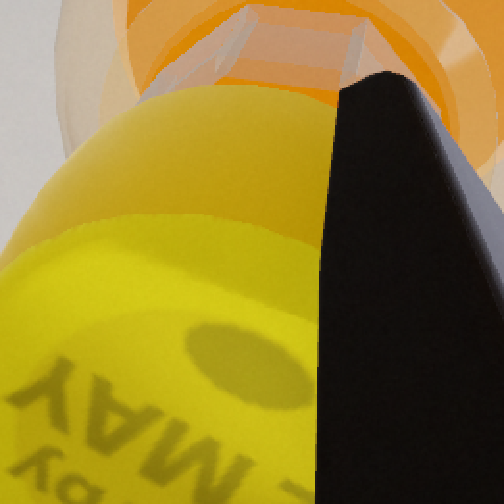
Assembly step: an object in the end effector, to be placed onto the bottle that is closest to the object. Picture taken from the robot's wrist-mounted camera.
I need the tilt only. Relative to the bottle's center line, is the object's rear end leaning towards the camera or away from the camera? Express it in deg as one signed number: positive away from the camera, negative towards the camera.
5

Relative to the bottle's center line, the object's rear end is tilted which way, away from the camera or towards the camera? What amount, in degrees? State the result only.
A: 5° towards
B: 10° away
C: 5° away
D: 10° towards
C

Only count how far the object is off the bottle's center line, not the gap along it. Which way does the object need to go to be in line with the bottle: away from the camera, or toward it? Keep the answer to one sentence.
It needs to go toward the camera.

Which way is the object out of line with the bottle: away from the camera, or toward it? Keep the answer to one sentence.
It is out of line away from the camera.

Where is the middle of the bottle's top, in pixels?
x=266, y=219

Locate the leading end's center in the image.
x=242, y=286

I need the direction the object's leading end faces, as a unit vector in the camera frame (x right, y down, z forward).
[0.23, -0.41, 0.88]

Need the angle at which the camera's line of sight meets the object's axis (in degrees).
30°

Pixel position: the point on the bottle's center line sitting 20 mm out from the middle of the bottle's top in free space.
x=220, y=359

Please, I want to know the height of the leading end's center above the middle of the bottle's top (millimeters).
4.9 mm

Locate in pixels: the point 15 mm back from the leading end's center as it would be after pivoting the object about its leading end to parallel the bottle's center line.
x=204, y=403
